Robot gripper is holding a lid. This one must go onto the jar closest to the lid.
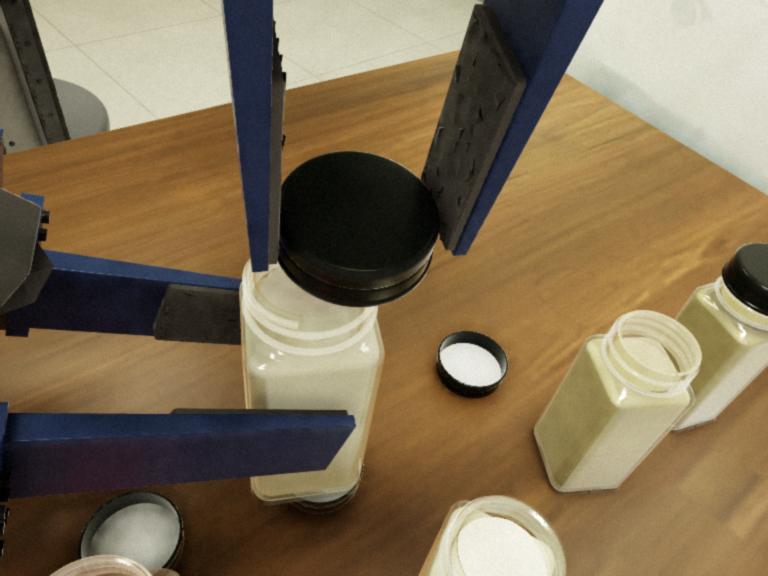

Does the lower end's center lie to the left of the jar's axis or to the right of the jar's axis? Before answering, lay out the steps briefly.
Lower end at (353, 239), jar at (312, 269)
Gap along the axis ≈ 12.8 mm
Pushed straight on, it lands at (349, 274)
Its miss has a component of 37.7 px right
Scale that way ≈ 3.68 px/mm
Offset = 37.7 / 3.68 = 10.2 mm
Final answer: Right
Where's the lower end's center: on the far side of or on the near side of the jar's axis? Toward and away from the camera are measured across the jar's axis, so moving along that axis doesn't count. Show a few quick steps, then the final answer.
Lower end at (353, 239), jar at (312, 269)
Gap along the axis ≈ 12.8 mm
Pushed straight on, it lands at (349, 274)
Its miss has a component of 2.1 px to the near side
Scale that way ≈ 2.57 px/mm
Offset = 2.1 / 2.57 = 0.8 mm
Final answer: Near side
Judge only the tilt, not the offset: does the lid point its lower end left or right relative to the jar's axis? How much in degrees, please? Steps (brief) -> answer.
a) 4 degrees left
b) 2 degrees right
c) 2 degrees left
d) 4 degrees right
Lower end at (353, 239)
10 mm back along its center line: (358, 214)
If it were straight, that would be at (356, 209)
The difference has a component of 1.7 px right
At about 4.09 px/mm, that's 1.7 / 4.09 = 0.4 mm
Its upper end leans asin(0.4 / 10) = 2° that way, so its lower end points left
Final answer: c
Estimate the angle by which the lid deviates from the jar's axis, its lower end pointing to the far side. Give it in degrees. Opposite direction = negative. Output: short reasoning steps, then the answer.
Lower end at (353, 239)
10 mm back along its center line: (358, 214)
If it were straight, that would be at (356, 209)
The difference has a component of 4.6 px to the near side
At about 2.57 px/mm, that's 4.6 / 2.57 = 1.8 mm
Its upper end leans asin(1.8 / 10) = 10° that way, so its lower end points to the far side
Final answer: +10
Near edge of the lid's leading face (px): (349, 308)
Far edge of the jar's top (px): (316, 227)
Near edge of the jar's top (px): (306, 319)
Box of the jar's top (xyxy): [245, 227, 377, 319]
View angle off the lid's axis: 39 degrees
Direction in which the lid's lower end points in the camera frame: [-0.16, 0.55, 0.82]
